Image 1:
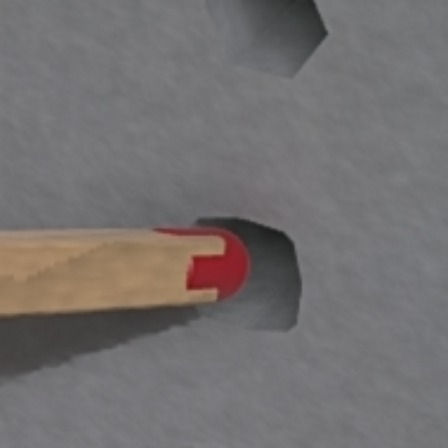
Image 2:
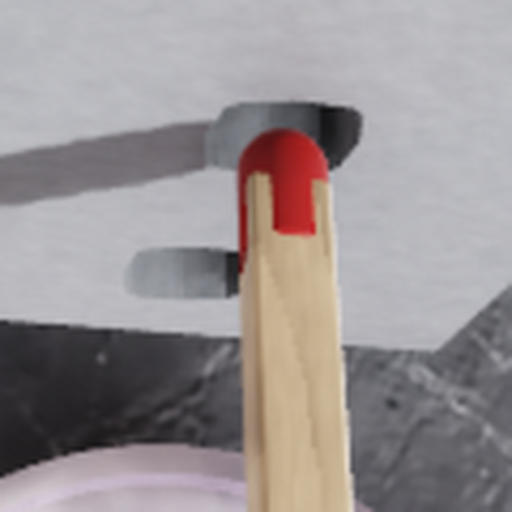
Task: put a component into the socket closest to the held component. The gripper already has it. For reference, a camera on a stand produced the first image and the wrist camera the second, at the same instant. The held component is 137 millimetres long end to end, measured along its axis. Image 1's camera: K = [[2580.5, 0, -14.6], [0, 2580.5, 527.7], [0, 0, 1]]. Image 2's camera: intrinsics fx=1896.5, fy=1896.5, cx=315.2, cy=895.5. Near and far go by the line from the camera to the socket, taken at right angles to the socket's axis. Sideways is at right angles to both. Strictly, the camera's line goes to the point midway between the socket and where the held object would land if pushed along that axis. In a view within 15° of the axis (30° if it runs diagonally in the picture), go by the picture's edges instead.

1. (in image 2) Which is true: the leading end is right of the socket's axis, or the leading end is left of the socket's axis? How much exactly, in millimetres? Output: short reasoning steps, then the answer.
Leading end at (280, 146), socket at (283, 139)
Gap along the axis ≈ 1.5 mm
Pushed straight in, it lands at (279, 127)
Its miss has a component of 2.7 px left
Scale that way ≈ 12.55 px/mm
Offset = 2.7 / 12.55 = 0.2 mm
=> 0.2 mm left
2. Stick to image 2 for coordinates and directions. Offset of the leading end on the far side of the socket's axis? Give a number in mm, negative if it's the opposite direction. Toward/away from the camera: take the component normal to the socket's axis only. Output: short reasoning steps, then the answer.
Image 2: leading end at (280, 146), socket at (283, 139)
Image 1: leading end at (230, 264), socket at (243, 274)
Let g be the gap along the axis, d the offset away from image 2's camera, and s the offset to the right in image 2
s ≈ -0.2 mm
In image 2 it looks 0.5 mm out along the axis: 0.9 g + 0.44 d = 0.5
In image 1 it looks -1.7 mm across the axis (right is positive): 0.78 d + 0.63 s = -1.7
Solving: g = 1.5 mm, d = -2.0 mm
=> -2.0
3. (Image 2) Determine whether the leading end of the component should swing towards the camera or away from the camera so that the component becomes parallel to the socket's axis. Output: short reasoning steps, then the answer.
If it were straight, the component would be seen about 64° from end-on
It's seen about 39° from end-on
Its rear end leans 64 - 39 = 25° towards the camera, so its leading end points away from the camera
=> towards
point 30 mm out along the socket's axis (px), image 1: (106, 426)
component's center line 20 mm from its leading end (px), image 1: (123, 268)
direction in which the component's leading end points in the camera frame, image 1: [0.56, -0.10, 0.82]
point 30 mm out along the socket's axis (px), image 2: (304, 506)
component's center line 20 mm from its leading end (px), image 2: (289, 327)
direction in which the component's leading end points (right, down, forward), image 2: [-0.04, -0.87, 0.50]
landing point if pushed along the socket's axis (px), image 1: (236, 257)
